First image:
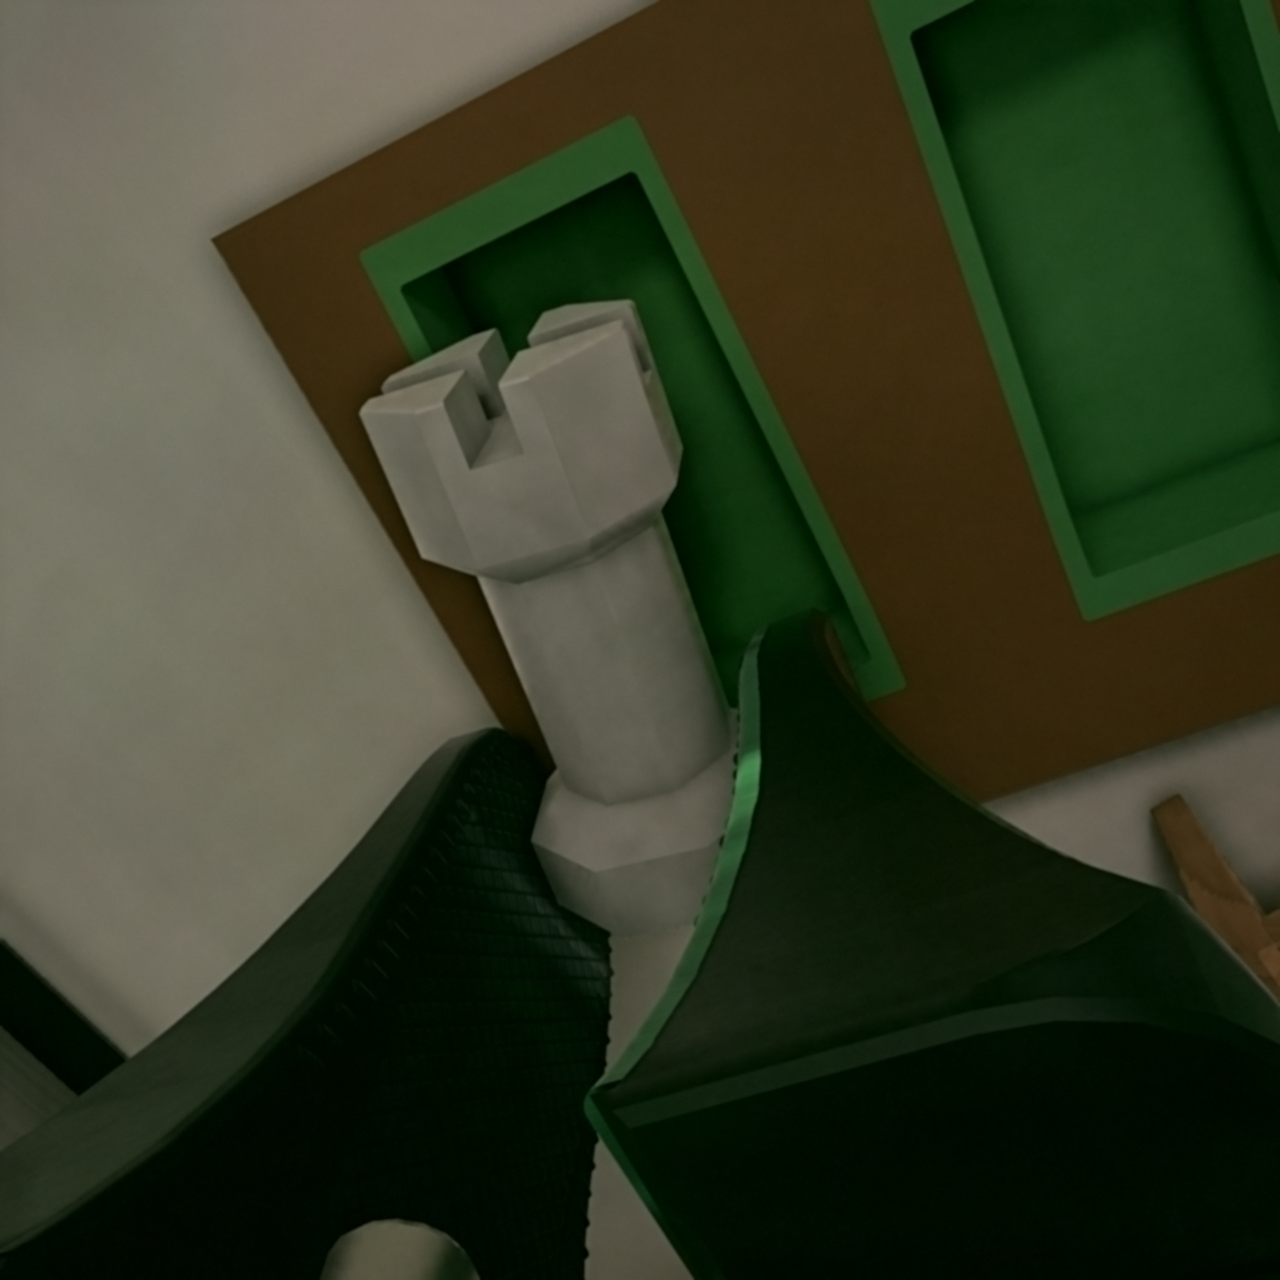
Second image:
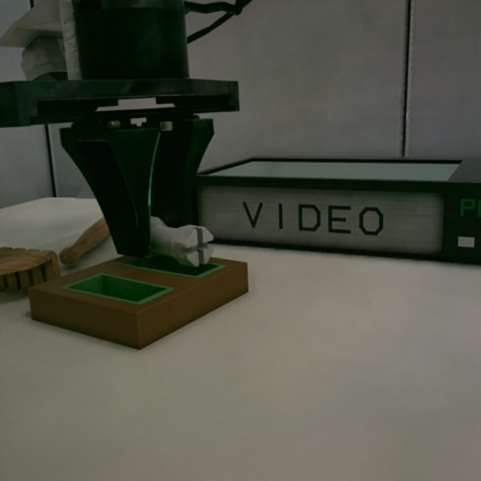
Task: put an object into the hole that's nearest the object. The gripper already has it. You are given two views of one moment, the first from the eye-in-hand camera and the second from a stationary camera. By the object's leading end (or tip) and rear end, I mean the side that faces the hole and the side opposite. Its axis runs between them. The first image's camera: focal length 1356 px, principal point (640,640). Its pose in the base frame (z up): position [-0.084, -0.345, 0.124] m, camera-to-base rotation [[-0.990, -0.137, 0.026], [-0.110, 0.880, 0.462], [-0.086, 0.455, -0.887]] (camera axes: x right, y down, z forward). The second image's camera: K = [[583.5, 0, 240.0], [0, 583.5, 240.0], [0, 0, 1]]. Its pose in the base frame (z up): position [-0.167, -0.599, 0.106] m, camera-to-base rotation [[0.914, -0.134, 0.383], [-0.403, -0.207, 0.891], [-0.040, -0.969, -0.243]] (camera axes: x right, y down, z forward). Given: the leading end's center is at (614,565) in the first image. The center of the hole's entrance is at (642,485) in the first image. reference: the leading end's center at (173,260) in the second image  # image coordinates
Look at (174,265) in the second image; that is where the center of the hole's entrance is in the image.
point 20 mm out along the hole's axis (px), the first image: (618,585)
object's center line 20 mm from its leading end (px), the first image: (586,675)
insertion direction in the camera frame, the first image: [0.09, -0.45, 0.89]
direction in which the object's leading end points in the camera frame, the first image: [0.09, -0.45, 0.89]
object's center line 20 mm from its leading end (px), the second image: (170,225)
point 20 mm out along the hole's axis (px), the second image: (172,229)
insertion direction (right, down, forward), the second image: [0.04, 0.97, 0.24]
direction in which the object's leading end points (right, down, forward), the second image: [0.04, 0.97, 0.25]
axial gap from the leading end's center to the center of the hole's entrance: 0.4 mm
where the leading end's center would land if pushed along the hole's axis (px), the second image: (173,261)
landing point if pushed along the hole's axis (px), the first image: (615,563)
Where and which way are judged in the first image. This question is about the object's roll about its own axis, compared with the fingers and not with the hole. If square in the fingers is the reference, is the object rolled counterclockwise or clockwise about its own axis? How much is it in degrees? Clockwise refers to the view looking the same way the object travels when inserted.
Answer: clockwise, 7°
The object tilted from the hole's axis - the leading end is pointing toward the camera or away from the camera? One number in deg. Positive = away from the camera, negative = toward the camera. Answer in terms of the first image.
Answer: 0
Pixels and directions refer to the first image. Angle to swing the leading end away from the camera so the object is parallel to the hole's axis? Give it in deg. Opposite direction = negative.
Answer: 0
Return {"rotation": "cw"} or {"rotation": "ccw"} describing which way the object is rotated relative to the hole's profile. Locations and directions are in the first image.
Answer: {"rotation": "cw"}
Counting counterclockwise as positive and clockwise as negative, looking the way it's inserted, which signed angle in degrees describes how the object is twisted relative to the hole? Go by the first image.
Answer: -7°
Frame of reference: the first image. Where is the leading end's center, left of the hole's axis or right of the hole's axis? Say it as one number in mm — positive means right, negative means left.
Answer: -0.6
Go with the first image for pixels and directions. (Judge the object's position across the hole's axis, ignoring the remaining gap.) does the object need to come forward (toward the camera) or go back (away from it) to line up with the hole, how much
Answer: forward, 7.5 mm
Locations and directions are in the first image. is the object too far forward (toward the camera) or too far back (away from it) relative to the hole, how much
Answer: too far back, 7.5 mm
